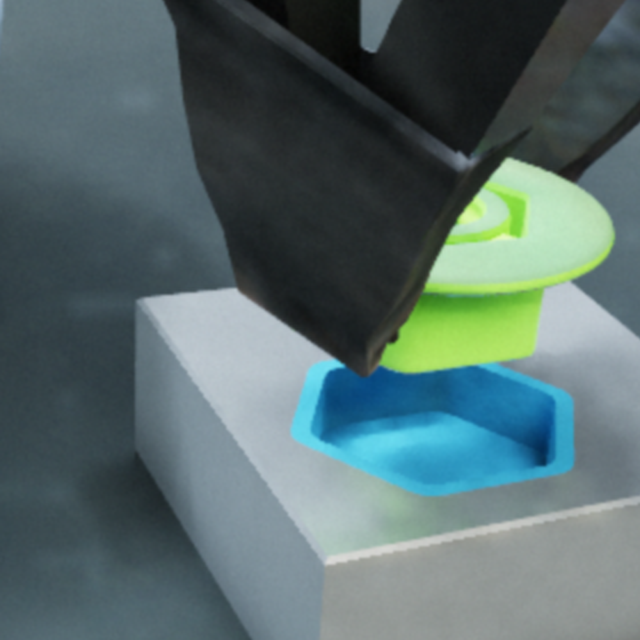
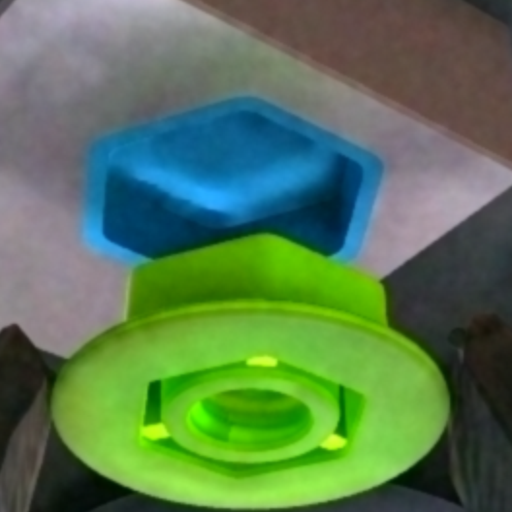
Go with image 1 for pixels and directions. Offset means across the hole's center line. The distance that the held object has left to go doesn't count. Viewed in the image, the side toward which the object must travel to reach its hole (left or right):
Right
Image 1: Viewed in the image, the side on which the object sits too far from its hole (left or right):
Left
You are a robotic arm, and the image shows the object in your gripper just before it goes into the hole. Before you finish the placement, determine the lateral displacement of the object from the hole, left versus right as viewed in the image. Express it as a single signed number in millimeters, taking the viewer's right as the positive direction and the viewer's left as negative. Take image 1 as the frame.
-3.2 mm
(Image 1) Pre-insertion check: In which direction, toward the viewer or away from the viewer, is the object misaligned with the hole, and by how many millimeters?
Toward the viewer, 0.6 mm
